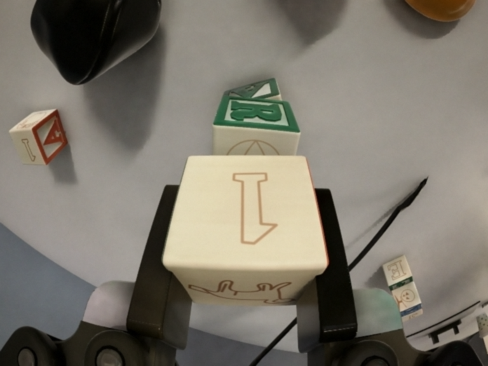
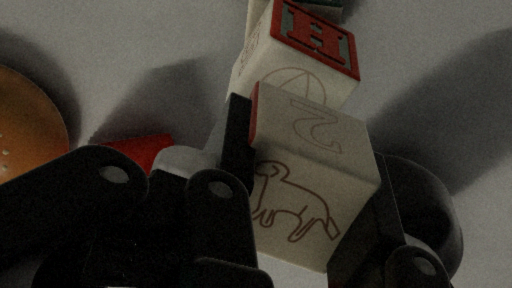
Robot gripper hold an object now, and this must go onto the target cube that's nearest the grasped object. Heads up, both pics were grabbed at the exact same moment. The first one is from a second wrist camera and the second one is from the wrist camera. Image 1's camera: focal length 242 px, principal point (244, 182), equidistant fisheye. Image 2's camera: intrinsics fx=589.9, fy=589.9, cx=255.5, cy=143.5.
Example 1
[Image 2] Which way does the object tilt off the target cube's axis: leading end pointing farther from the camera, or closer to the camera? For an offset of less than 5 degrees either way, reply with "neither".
Farther
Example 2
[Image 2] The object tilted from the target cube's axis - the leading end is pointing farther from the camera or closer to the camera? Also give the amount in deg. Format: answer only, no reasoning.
7 degrees farther
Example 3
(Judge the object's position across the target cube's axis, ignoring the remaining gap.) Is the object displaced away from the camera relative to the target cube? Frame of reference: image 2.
Yes
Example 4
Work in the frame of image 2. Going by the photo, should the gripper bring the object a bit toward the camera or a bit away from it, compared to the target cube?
A bit toward the camera, 3 mm.
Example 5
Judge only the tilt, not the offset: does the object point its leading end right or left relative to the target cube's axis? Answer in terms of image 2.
Left
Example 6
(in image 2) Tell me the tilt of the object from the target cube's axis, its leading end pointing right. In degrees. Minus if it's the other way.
-3
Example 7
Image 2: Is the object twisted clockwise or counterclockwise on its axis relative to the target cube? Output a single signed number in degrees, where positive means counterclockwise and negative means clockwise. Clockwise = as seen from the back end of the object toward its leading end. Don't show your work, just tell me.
5
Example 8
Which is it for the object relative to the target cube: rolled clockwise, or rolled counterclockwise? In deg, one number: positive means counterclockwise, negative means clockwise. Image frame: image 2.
5
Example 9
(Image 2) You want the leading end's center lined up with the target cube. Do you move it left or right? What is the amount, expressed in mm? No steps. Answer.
0 mm
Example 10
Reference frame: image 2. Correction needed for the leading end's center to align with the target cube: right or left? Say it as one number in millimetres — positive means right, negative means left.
0
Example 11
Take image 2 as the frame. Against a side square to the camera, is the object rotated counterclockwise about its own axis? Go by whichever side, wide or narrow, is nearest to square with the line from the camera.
No
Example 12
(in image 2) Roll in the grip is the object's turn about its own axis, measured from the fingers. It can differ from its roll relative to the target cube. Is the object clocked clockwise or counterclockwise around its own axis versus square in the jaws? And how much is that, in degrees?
1 degree counterclockwise
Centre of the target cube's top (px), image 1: (253, 165)
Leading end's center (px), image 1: (247, 191)
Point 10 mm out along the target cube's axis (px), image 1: (252, 183)
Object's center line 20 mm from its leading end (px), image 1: (245, 253)
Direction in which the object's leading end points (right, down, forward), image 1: [0.03, -0.74, 0.68]
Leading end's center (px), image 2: (289, 145)
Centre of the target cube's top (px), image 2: (289, 99)
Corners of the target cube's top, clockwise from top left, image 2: (269, 33), (363, 81), (307, 156), (220, 116)
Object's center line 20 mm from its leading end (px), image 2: (291, 185)
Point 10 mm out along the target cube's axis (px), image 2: (289, 118)
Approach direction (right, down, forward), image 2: [0.07, -0.59, 0.80]
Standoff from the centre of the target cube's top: 18 mm
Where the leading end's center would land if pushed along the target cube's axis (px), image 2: (290, 109)
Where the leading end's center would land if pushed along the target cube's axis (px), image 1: (248, 158)
